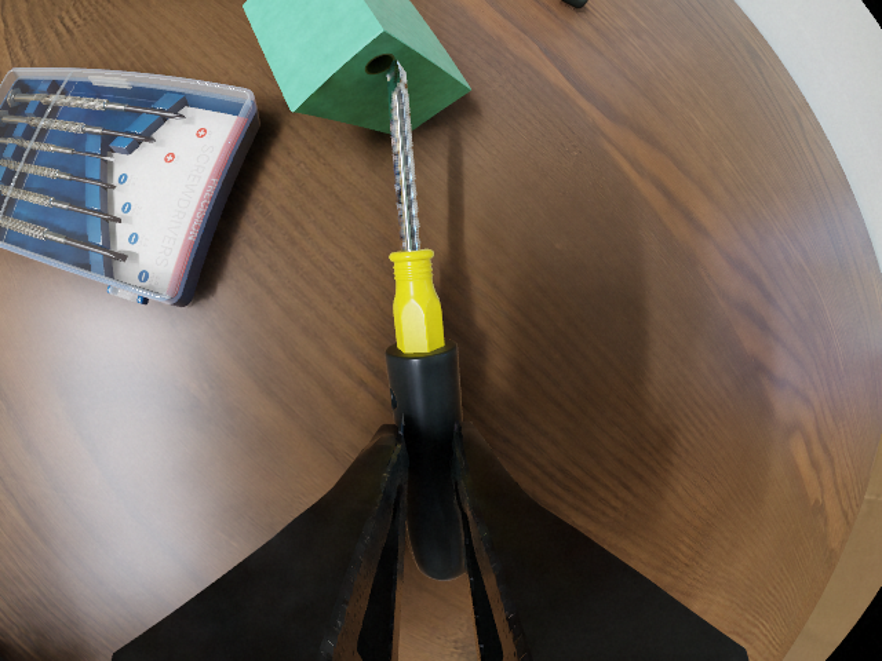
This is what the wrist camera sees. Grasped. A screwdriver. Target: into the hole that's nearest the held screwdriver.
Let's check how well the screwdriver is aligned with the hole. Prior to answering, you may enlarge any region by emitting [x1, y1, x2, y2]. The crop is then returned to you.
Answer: [320, 0, 520, 200]
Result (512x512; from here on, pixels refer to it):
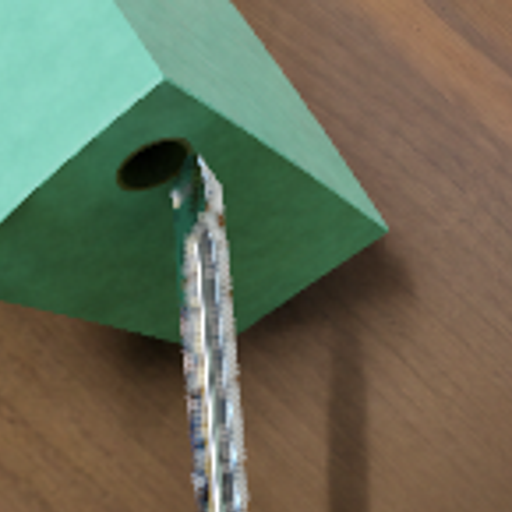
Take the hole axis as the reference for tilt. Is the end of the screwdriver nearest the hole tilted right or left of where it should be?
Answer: right
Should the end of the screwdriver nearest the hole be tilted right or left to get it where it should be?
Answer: left
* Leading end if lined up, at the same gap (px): [156, 168]
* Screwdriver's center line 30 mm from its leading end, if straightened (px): [344, 405]
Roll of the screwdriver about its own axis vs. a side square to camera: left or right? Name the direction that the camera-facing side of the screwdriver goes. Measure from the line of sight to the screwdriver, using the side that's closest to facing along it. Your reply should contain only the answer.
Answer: Left
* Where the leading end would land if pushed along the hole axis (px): [191, 150]
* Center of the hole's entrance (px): [154, 164]
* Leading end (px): [194, 154]
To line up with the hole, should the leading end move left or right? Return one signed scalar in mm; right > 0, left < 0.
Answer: -4
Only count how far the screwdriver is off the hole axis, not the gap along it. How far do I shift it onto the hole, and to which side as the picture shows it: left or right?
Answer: 4 mm to the left
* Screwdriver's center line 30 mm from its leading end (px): [218, 453]
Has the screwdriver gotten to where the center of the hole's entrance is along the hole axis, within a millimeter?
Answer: Yes
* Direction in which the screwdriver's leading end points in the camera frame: [-0.09, -0.97, -0.24]
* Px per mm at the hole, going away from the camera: 5.6
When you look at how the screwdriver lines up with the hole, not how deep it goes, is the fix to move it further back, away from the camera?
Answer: No
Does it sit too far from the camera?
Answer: Yes.
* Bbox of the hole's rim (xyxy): [120, 140, 187, 187]
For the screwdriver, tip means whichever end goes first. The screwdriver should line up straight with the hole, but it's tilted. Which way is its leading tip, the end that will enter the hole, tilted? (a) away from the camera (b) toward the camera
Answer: b
